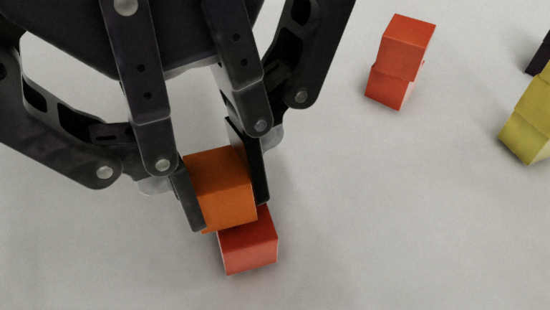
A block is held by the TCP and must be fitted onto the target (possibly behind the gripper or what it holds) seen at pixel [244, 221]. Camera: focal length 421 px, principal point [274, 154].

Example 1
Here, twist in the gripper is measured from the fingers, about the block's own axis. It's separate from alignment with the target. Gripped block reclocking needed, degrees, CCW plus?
+12°
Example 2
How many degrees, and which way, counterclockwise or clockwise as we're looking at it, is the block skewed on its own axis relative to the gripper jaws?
12 degrees clockwise
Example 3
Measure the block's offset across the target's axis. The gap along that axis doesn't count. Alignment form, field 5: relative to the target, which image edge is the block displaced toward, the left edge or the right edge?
Left edge
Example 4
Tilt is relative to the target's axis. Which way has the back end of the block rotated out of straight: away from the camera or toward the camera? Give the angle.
Away from the camera, 6°
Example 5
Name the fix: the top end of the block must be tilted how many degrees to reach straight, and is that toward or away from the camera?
6 degrees toward the camera
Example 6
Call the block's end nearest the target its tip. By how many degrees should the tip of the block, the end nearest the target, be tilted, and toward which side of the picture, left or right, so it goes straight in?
5° to the left
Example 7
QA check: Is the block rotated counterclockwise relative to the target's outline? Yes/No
No
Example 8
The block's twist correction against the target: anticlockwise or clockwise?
The twist correction is anticlockwise.
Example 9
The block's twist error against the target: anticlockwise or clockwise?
The twist error is clockwise.
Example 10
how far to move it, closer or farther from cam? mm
closer, 7.5 mm
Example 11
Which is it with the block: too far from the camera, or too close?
Too far from the camera, 7.5 mm.
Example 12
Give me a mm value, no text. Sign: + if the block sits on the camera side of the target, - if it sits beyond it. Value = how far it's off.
-7.5
